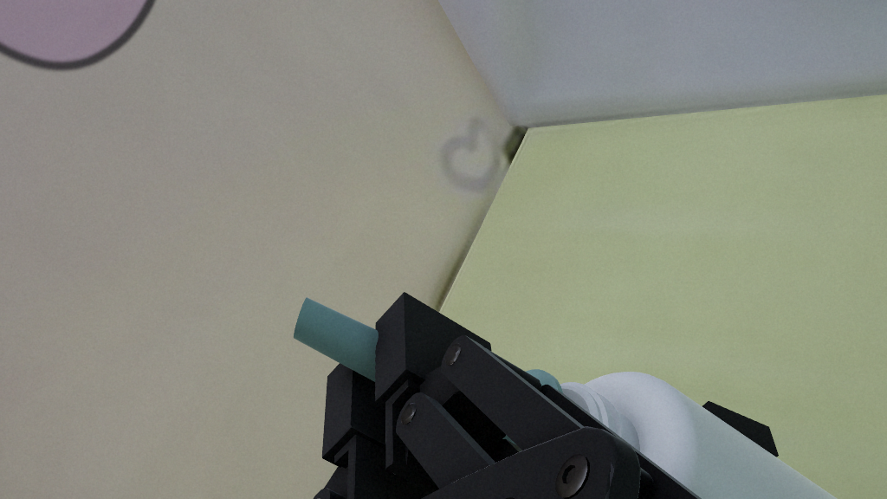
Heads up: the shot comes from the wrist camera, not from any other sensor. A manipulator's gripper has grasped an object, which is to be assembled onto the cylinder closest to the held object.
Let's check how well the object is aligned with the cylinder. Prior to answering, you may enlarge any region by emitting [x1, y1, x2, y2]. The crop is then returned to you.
[210, 29, 680, 499]
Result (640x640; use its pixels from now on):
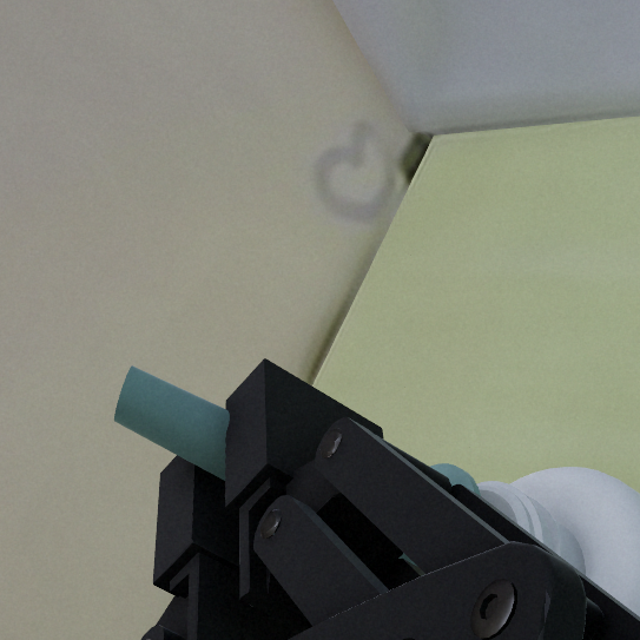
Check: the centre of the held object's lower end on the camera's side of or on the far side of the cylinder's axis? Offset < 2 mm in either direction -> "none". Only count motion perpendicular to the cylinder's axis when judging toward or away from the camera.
none
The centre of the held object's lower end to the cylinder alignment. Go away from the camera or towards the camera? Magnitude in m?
0.000 m
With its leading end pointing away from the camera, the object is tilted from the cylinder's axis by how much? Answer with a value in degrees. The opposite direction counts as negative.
-4
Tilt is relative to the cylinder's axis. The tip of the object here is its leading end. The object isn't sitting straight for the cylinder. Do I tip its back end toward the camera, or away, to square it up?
Toward
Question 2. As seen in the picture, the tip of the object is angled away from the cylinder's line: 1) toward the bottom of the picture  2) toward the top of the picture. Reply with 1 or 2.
2
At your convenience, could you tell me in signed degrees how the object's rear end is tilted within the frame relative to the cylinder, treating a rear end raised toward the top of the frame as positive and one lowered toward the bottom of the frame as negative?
-4°
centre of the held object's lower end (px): x=424, y=543
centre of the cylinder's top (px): x=456, y=563
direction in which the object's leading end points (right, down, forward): [0.78, 0.45, 0.43]
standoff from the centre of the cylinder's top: 0.006 m
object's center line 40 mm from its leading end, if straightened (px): x=189, y=401
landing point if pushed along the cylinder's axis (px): x=455, y=562
